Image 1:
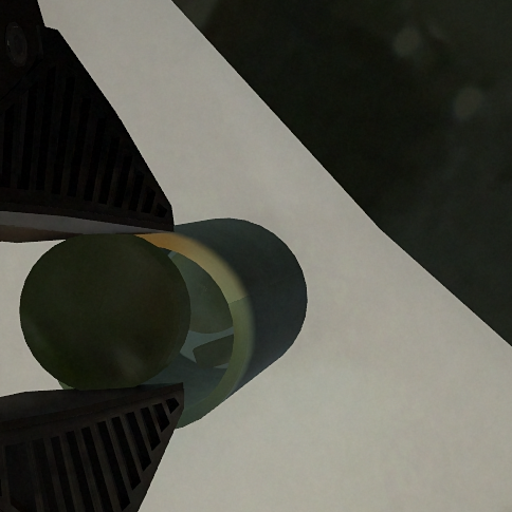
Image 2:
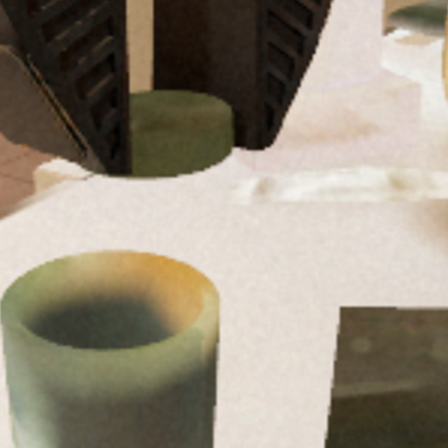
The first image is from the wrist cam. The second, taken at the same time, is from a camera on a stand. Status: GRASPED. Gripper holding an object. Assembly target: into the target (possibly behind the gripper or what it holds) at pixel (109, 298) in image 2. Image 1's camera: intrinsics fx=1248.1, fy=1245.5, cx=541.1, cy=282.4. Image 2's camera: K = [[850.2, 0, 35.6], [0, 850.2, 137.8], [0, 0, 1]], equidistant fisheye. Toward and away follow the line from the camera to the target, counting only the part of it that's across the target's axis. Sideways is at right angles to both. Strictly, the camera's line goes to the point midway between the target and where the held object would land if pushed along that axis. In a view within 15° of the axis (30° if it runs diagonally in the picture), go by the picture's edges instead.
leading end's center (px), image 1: (113, 309)
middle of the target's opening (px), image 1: (145, 333)
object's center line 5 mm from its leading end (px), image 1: (102, 313)
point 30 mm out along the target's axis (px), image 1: (89, 358)
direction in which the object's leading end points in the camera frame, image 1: [0.02, -0.11, 0.99]
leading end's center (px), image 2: (153, 152)
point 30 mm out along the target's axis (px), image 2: (103, 131)
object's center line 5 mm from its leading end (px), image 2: (151, 122)
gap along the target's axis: 25.7 mm
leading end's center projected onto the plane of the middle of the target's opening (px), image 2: (154, 292)
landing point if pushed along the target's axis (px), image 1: (158, 293)

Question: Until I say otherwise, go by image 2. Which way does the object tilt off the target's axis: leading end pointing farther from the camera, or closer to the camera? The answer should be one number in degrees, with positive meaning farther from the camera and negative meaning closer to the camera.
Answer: -1

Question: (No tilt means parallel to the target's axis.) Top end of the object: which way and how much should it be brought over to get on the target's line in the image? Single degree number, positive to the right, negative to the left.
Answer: 2°

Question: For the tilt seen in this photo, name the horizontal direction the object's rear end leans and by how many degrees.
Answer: Left, 2°

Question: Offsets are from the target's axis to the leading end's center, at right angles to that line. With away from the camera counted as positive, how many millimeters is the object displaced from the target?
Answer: 1.7 mm

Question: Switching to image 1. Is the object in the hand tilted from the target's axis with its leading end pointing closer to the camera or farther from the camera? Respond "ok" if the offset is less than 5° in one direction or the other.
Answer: ok
